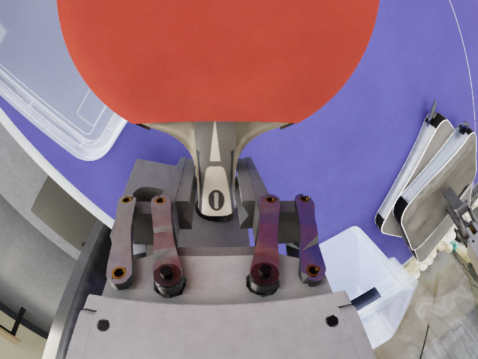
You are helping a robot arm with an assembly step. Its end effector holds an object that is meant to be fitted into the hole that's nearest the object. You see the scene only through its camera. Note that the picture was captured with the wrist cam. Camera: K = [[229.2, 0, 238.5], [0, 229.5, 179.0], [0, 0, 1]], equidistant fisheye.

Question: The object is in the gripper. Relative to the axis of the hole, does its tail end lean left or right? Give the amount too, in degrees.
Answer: left, 12°

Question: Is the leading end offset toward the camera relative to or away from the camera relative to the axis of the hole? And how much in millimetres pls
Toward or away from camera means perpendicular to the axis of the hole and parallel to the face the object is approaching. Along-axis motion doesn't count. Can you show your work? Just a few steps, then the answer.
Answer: Leading end at [216, 205], hole at [215, 209]
Gap along the axis ≈ 6.4 mm
Pushed straight in, it lands at [215, 209]
Its miss has a component of 0.0 px toward the camera
Scale that way ≈ 0.8 px/mm
Offset = 0.0 / 0.8 = 0.0 mm
Answer: 0.0 mm

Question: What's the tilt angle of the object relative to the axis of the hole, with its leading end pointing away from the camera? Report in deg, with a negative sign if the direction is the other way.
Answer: 12
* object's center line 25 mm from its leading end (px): [216, 189]
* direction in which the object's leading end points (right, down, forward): [-0.06, 0.62, 0.78]
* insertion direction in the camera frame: [-0.31, 0.70, 0.64]
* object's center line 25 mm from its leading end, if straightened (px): [224, 187]
